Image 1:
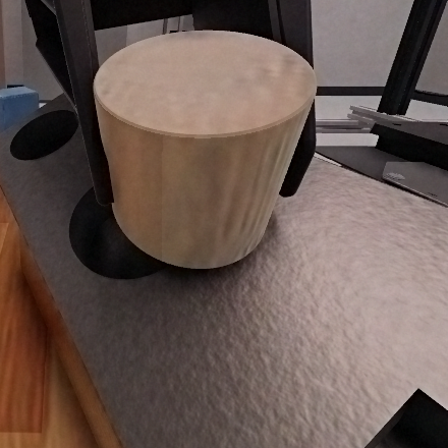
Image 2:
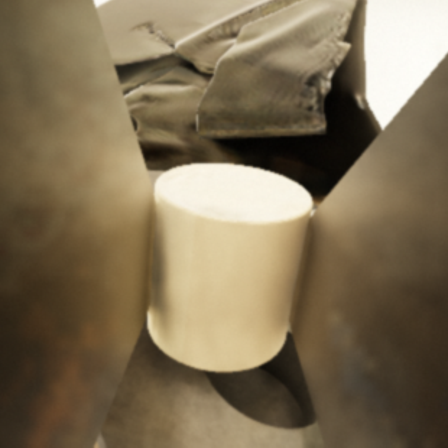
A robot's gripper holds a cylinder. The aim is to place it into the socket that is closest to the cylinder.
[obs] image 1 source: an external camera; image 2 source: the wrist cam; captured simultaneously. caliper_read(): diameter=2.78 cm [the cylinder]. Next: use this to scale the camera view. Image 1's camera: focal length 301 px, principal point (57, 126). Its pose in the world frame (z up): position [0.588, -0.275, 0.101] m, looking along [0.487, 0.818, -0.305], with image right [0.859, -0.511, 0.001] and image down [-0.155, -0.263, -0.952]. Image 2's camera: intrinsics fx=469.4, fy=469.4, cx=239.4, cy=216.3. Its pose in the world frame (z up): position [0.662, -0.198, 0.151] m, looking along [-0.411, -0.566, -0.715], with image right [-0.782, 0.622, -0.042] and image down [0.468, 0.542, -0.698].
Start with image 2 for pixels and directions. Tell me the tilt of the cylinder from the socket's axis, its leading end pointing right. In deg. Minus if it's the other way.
13

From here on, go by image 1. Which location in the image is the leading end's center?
(182, 200)

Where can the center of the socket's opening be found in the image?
(126, 216)

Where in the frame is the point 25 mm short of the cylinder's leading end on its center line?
(189, 97)

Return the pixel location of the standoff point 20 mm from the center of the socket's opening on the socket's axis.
(96, 154)

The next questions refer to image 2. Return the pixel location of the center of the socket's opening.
(267, 366)

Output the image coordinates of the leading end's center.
(217, 324)

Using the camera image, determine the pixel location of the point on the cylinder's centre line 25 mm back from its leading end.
(232, 211)

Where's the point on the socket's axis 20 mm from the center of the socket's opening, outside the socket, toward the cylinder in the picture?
(306, 292)

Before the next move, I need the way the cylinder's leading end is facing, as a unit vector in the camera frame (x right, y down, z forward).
[-0.12, 0.91, 0.40]

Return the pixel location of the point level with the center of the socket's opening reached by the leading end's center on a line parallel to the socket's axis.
(209, 342)

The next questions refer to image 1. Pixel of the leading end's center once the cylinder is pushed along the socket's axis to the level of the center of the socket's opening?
(187, 216)
